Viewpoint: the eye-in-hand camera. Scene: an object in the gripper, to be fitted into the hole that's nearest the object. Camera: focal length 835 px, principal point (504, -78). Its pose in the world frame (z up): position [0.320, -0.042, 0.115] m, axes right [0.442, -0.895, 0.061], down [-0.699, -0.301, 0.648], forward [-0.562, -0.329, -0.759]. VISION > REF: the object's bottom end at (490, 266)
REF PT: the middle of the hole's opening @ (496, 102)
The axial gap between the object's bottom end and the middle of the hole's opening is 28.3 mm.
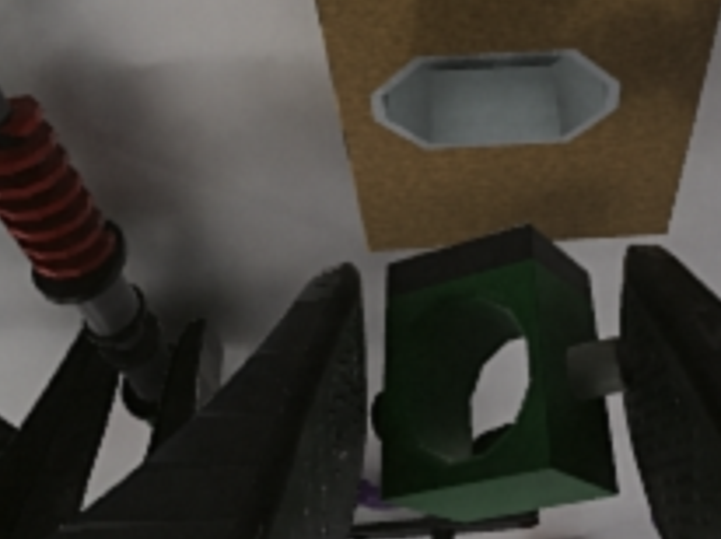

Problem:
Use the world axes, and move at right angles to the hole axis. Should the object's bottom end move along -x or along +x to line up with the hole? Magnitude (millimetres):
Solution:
+x, 1.2 mm

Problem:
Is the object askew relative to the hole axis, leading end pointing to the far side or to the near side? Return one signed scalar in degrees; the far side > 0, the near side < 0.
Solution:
-5

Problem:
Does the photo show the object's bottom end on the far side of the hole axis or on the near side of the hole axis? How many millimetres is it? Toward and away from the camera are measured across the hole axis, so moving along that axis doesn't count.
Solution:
far side, 0.1 mm

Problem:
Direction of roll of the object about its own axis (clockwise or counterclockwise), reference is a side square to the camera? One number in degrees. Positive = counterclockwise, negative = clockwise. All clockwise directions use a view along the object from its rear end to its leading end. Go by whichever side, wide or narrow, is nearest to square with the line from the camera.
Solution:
27

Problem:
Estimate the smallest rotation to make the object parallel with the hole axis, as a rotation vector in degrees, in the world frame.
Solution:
[-3, 5, 0]

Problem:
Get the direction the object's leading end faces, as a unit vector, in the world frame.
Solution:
[0.08, 0.05, -1.00]

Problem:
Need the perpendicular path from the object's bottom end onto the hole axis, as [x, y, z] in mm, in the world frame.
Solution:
[1.2, -2.0, 0.0]

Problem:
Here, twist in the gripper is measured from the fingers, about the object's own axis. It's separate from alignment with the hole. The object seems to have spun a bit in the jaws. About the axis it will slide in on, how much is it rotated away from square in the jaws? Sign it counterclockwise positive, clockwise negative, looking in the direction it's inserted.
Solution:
28°

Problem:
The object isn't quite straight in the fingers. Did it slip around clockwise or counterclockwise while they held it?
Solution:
It slipped around counterclockwise, 28 degrees.

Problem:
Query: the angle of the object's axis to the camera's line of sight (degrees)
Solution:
68 degrees

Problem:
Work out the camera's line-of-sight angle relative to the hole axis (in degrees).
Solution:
53 degrees

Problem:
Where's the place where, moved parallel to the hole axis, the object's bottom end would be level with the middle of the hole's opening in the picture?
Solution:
(482, 103)
